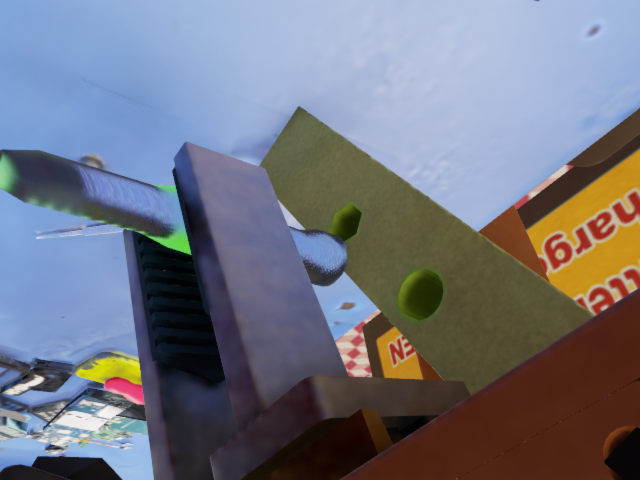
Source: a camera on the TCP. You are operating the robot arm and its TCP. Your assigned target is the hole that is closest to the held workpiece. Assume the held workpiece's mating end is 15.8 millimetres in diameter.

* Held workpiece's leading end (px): (334, 262)
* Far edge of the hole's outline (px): (401, 285)
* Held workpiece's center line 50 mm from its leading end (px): (187, 220)
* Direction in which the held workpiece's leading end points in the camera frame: [0.74, 0.23, 0.63]
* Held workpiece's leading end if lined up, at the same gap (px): (351, 260)
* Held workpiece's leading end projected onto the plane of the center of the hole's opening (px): (403, 295)
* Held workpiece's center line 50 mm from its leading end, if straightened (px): (196, 196)
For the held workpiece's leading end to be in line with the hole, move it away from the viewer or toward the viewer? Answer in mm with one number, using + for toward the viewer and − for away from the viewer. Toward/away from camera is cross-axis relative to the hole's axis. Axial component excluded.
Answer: 6
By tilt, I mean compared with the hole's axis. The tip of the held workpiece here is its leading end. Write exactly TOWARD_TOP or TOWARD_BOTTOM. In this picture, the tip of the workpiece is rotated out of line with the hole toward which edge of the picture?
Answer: TOWARD_TOP
